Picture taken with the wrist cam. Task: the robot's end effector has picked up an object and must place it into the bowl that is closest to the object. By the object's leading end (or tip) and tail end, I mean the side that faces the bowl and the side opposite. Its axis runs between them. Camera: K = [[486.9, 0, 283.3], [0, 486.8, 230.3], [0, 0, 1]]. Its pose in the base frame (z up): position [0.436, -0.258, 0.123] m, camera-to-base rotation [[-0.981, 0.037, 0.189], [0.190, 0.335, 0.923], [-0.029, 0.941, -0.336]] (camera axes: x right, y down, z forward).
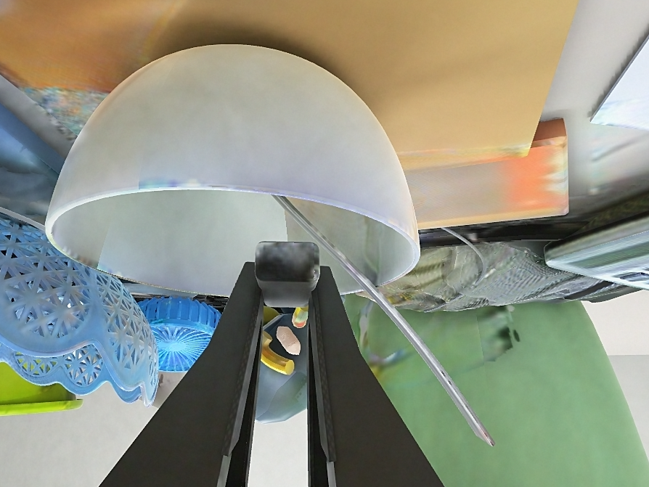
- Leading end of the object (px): (287, 263)
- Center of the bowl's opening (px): (239, 261)
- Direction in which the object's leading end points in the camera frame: [0.02, -0.96, 0.27]
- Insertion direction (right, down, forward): [0.03, -0.94, 0.34]
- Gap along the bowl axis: 4.1 mm
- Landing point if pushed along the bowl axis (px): (287, 248)
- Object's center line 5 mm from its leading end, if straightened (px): (286, 281)
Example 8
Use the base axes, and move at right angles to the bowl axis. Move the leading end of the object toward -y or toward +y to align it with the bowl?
+y
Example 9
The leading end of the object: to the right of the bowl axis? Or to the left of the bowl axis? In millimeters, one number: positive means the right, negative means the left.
13.3
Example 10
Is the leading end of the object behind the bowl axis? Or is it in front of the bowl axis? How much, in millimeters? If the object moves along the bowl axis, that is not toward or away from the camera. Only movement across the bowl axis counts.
15.0 mm in front
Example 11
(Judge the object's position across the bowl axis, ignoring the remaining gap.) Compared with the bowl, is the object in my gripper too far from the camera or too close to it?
It's too close to the camera.
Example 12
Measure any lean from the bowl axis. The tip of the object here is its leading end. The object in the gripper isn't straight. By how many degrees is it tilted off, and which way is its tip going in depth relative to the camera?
4°, tip toward the camera
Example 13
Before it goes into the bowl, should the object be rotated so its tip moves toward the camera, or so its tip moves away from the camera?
It should be rotated so its tip moves away from the camera.
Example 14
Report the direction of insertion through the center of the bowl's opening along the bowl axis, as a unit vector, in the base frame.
[0.00, 0.00, -1.00]
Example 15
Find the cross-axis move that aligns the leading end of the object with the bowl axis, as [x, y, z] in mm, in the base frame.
[16.6, 11.3, 0.0]
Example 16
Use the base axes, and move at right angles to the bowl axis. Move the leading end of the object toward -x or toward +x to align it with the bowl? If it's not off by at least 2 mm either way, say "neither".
+x
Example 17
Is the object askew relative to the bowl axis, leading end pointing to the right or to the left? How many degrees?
1° left
